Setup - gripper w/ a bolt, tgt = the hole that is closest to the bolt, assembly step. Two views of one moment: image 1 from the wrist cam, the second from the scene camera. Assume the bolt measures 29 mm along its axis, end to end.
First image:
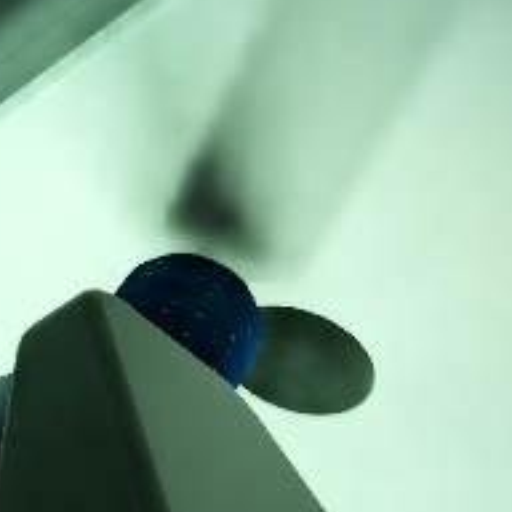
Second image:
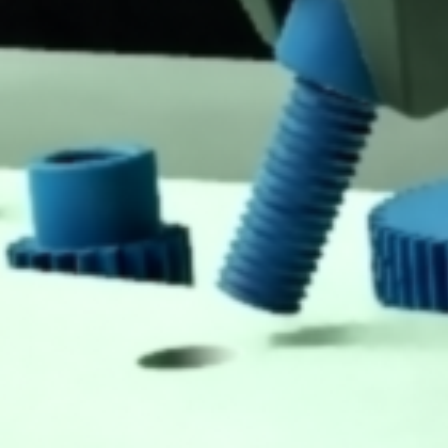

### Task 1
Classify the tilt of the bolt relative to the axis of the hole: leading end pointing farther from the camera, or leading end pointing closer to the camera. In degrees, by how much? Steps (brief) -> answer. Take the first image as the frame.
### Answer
If it were straight, the bolt would be seen about 52° from end-on
It's seen about 27° from end-on
Its tail end leans 52 - 27 = 25° closer to the camera, so its leading end points farther from the camera
Answer: 25° farther
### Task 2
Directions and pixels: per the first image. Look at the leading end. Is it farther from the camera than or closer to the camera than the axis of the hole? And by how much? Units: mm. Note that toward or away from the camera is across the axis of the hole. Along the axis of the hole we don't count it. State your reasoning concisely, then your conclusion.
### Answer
The first image: leading end at [188, 320], hole at [295, 362]
The second image: leading end at [256, 297], hole at [189, 356]
Let g be the gap along the axis, d the offset away from the first image's camera, and s the offset to the right in the first image
s ≈ -6.3 mm
In the first image it looks -0.2 mm out along the axis: 0.79 g + 0.62 d + 0.02 s = -0.2
In the second image it looks 6.4 mm across the axis (right is positive): -0.96 d - 0.29 s = 6.4
Solving: g = 3.6 mm, d = -4.8 mm
Answer: 4.8 mm closer
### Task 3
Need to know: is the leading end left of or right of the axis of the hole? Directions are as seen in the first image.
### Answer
Left
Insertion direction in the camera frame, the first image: [0.33, -0.71, 0.62]
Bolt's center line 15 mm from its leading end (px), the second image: [317, 141]
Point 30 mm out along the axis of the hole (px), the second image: [157, 11]
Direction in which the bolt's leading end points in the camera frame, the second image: [-0.35, 0.91, 0.23]
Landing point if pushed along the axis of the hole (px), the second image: [260, 338]
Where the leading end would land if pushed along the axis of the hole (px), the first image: [208, 271]
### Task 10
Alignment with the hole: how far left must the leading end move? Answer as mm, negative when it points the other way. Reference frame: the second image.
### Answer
6.3
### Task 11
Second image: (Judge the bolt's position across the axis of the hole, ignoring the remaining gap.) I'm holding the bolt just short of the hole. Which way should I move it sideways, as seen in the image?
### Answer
Left.
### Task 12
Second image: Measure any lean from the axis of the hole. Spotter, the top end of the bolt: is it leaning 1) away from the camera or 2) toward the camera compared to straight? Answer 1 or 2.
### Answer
2
